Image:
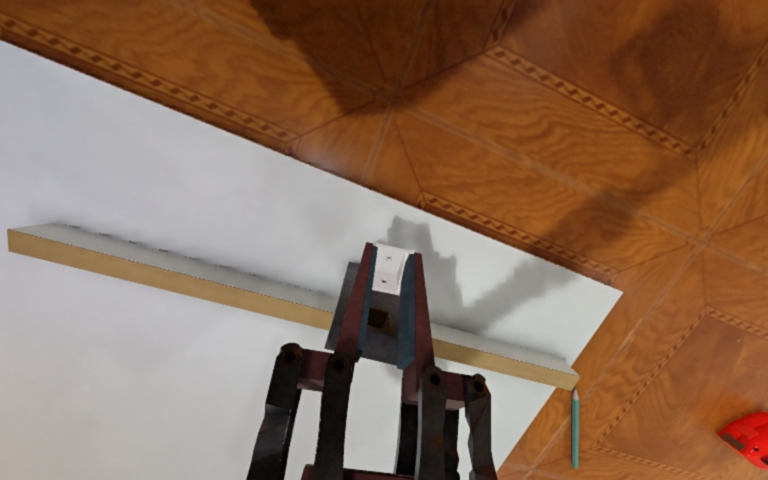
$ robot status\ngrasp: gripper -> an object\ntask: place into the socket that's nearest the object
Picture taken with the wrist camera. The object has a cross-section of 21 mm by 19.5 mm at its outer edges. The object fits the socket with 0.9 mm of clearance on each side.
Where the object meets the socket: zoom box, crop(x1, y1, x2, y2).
crop(310, 240, 440, 370)
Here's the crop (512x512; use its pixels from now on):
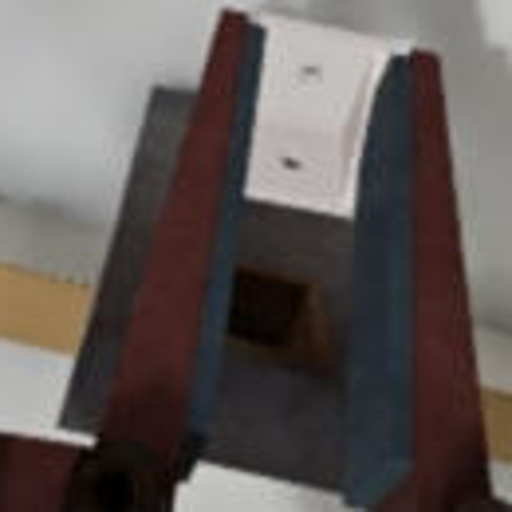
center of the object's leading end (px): (290,158)
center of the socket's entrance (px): (250,303)
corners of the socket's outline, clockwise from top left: (191,255), (307,286), (316,357), (184,324)
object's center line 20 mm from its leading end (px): (319,76)
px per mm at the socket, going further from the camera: 3.1
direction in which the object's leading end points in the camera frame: [-0.23, 0.74, 0.64]
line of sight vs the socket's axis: 59°
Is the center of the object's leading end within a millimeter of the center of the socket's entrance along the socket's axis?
no
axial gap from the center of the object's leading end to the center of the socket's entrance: 28 mm
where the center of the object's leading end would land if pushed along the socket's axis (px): (240,300)
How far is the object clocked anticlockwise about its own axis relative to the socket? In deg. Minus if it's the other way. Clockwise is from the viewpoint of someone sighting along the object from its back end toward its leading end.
1
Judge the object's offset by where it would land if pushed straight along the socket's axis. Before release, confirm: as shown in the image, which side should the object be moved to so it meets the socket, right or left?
Right
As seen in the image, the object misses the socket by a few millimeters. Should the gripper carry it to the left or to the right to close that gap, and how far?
To the right, 2 mm
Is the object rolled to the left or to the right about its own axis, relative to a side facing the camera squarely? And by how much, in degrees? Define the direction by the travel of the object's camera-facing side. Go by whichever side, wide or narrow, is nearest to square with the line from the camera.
right, 12°
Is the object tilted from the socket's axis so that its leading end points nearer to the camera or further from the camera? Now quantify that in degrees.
further, 26°
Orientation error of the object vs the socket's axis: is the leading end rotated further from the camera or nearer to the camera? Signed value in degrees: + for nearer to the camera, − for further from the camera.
-26
